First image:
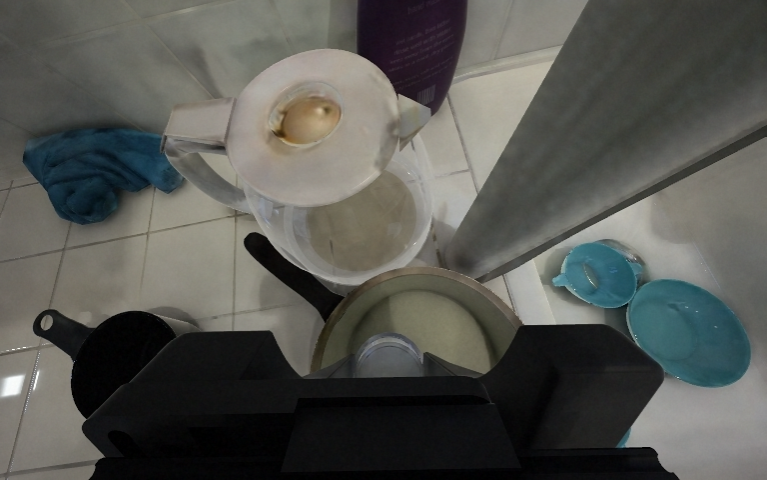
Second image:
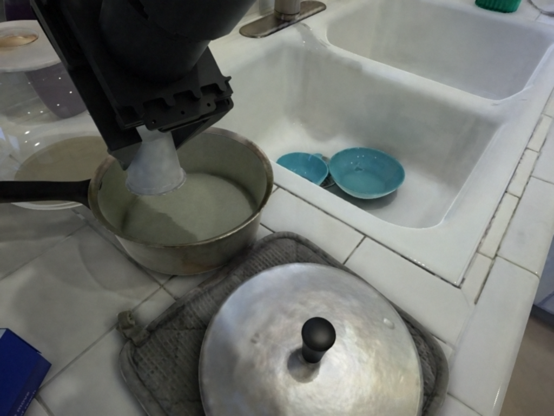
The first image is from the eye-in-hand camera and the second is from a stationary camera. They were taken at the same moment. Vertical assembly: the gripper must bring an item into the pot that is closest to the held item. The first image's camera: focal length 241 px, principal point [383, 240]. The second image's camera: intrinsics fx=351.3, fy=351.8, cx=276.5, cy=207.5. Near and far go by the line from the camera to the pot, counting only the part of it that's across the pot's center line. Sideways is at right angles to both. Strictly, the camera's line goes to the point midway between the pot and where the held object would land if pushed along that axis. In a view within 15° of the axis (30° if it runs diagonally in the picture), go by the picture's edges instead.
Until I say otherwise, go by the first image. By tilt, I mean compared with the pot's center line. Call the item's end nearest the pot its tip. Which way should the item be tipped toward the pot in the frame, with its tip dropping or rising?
rising
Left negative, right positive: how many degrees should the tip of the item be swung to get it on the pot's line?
5°
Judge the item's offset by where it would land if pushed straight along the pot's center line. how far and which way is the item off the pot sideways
23.0 mm left
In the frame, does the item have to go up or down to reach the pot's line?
It has to go down in the frame.
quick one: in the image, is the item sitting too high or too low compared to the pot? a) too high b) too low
a
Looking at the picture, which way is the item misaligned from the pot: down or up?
Up
